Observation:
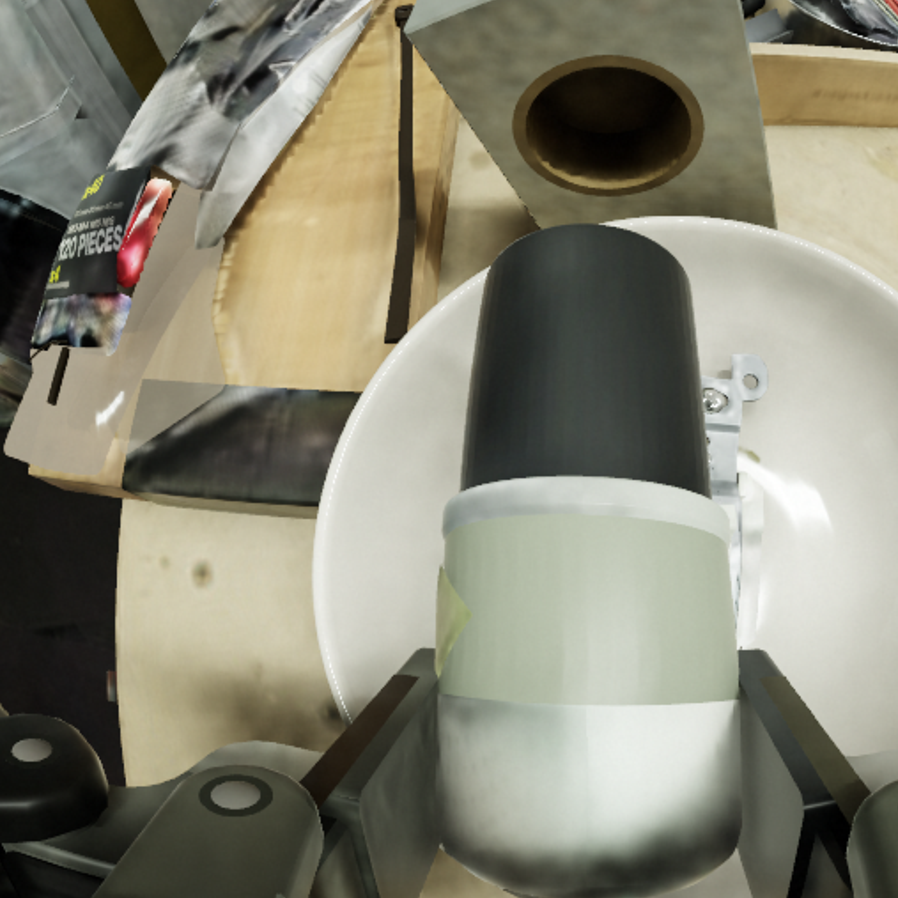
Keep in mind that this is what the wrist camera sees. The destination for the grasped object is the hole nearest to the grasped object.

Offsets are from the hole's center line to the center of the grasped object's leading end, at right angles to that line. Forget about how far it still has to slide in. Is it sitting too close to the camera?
Yes

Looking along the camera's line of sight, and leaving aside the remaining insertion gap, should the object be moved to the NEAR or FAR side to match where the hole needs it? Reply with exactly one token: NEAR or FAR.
FAR

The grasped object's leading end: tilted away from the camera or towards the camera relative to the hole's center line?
Away

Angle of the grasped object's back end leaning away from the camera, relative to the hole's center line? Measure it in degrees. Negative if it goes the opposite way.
-5

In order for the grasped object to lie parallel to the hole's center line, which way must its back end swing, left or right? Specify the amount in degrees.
0°

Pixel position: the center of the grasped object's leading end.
[587, 289]

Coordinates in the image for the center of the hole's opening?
[608, 133]

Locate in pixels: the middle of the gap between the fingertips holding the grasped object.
[591, 715]

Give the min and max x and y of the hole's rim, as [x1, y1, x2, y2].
[525, 66, 691, 188]

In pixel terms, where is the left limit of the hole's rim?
[524, 134]

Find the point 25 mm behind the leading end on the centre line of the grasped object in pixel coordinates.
[585, 428]

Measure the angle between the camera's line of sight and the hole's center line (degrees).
42

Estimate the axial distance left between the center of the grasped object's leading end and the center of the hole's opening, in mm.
41.7

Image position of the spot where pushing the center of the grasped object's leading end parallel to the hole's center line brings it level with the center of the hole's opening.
[588, 121]

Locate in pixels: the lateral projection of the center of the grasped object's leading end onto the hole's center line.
[611, 299]

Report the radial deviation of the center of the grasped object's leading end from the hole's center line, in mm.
5.3
